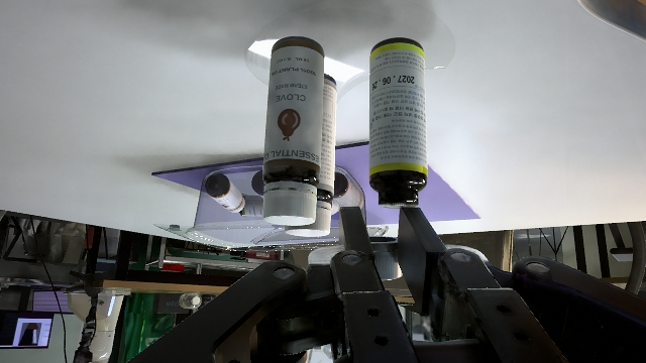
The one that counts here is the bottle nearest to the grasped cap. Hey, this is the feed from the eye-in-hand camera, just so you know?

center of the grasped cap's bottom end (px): (374,239)
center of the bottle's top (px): (398,204)
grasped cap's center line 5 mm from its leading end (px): (374,252)
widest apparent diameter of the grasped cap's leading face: 56 px
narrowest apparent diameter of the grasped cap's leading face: 7 px
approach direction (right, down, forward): [0.03, -0.96, 0.26]
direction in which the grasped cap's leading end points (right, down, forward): [0.00, -1.00, -0.01]
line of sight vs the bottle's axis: 77°
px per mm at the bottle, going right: 2.5
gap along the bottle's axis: 14.9 mm
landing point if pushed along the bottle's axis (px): (375,201)
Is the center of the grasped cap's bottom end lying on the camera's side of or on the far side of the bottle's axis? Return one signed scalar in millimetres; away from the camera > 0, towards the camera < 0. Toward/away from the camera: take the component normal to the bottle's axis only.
-5.6
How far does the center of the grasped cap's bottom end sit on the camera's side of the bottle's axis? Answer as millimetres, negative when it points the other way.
5.6
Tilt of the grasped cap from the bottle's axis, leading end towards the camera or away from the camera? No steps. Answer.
towards
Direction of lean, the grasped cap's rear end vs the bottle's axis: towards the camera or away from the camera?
away
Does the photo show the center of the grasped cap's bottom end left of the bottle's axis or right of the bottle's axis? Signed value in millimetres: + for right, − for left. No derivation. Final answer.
-9.1
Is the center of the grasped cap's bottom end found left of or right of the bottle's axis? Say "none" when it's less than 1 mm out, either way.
left
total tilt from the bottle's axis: 16°
